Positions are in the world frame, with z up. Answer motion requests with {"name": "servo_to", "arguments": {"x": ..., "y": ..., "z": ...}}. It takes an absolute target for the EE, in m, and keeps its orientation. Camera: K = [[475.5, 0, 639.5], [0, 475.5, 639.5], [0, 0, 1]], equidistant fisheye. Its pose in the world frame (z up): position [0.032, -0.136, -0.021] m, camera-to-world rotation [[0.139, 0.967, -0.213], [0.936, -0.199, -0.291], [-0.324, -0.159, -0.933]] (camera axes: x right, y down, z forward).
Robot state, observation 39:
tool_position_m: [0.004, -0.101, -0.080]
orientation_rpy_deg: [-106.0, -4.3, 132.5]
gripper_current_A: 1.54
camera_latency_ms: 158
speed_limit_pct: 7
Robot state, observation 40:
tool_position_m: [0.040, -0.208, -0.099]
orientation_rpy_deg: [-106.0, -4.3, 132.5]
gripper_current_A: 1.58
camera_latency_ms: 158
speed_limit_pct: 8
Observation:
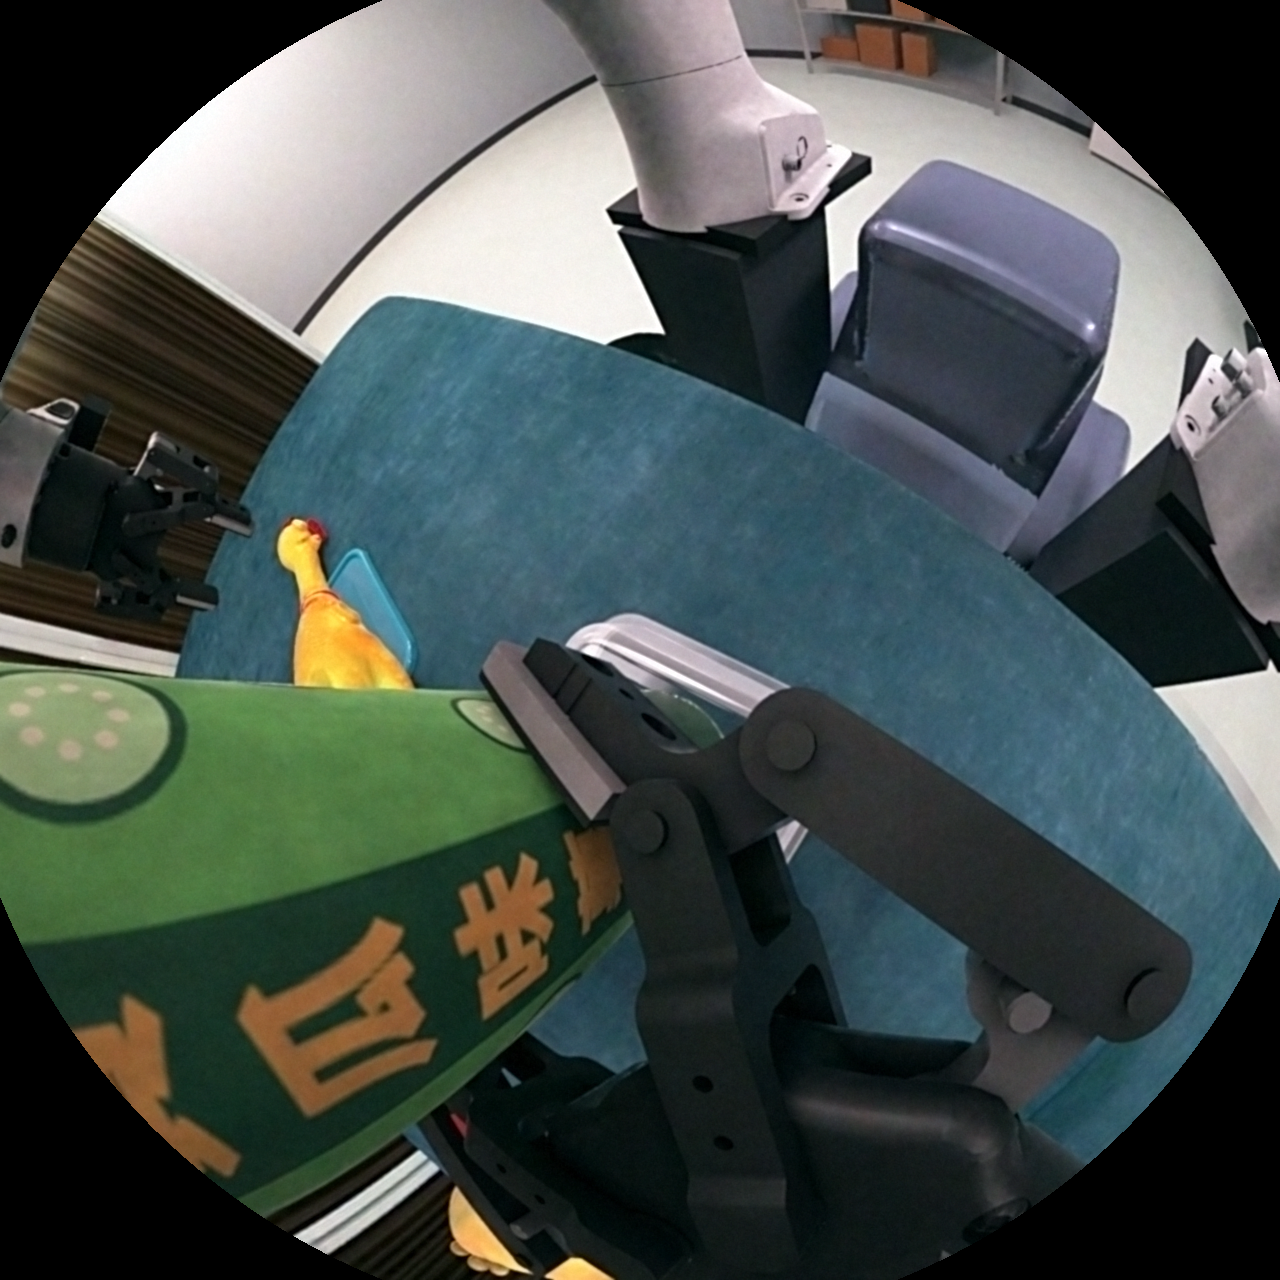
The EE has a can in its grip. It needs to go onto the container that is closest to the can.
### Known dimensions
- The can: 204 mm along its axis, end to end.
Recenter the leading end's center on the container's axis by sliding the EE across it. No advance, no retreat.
{"name": "servo_to", "arguments": {"x": 0.039, "y": -0.212, "z": -0.099}}
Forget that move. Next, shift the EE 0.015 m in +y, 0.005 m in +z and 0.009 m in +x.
{"name": "servo_to", "arguments": {"x": 0.049, "y": -0.193, "z": -0.094}}
